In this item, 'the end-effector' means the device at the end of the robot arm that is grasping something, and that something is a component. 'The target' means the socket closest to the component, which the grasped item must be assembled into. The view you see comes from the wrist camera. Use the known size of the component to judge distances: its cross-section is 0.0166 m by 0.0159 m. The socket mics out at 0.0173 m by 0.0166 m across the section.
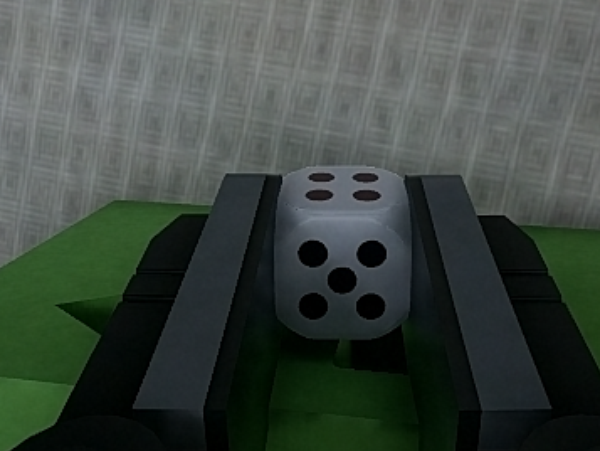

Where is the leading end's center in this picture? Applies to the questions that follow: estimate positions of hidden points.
[342, 305]
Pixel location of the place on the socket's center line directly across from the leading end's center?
[407, 305]
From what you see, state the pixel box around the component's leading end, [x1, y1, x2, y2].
[276, 272, 408, 343]
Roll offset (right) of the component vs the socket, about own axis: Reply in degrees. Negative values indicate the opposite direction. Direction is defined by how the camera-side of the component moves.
+9
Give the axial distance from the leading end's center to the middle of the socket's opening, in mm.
4.4
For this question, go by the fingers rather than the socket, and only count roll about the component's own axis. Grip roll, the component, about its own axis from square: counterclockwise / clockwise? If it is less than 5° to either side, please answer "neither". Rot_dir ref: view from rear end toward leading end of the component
neither
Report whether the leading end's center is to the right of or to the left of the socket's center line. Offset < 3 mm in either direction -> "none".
Left
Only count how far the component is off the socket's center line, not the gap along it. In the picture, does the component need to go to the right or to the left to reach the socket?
It needs to go to the right.
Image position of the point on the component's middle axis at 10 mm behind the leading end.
[342, 234]
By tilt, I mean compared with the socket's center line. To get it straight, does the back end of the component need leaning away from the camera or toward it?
Away from the camera
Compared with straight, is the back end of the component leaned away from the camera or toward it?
Toward the camera
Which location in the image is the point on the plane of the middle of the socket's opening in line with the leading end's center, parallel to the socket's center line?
[342, 336]
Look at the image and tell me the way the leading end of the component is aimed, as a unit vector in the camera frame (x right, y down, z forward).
[-0.01, 0.98, 0.22]
